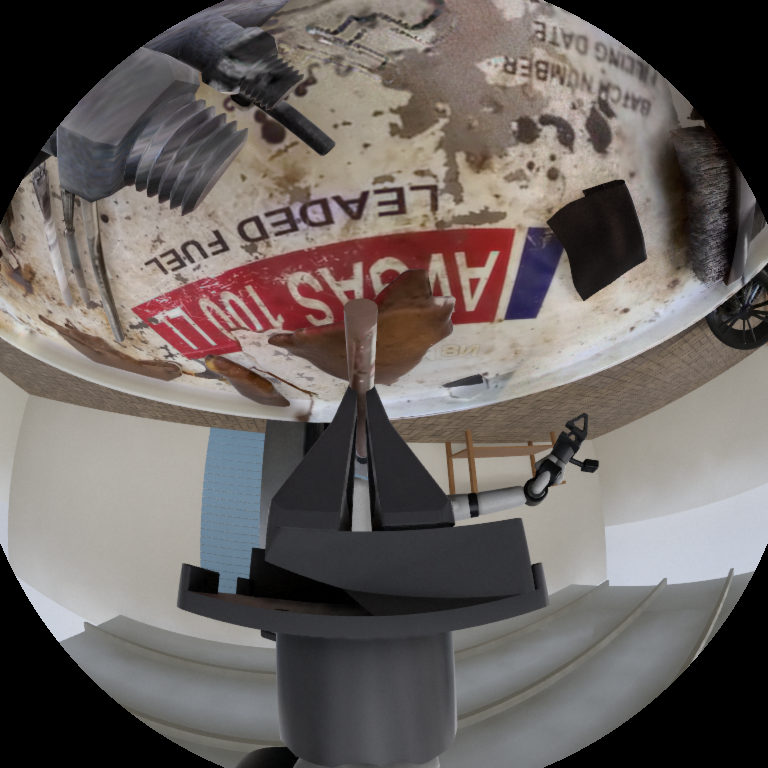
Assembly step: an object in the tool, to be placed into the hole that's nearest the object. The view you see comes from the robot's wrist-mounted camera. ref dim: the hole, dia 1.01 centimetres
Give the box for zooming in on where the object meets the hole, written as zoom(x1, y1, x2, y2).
zoom(320, 420, 420, 520)
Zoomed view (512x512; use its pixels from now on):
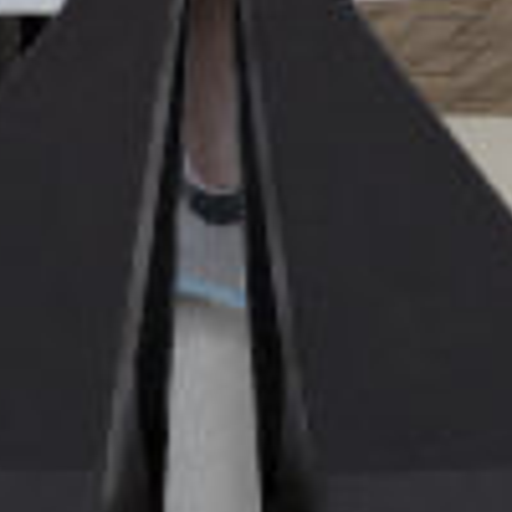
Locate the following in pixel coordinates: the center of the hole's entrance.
[222, 189]
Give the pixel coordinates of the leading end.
[220, 165]
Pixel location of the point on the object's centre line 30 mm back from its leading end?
[217, 39]
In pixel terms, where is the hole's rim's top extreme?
[222, 152]
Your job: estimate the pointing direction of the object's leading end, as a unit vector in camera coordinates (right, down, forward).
[-0.05, 0.65, 0.76]
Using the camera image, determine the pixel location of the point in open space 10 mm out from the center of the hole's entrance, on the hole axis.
[221, 174]
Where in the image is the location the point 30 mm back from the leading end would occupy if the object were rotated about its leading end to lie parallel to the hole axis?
[217, 104]
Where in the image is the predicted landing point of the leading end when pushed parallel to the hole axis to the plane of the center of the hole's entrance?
[221, 186]
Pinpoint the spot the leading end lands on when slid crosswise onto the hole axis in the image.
[221, 167]
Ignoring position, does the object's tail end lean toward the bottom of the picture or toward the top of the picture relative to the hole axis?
Up
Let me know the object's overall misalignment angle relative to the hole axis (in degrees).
14°
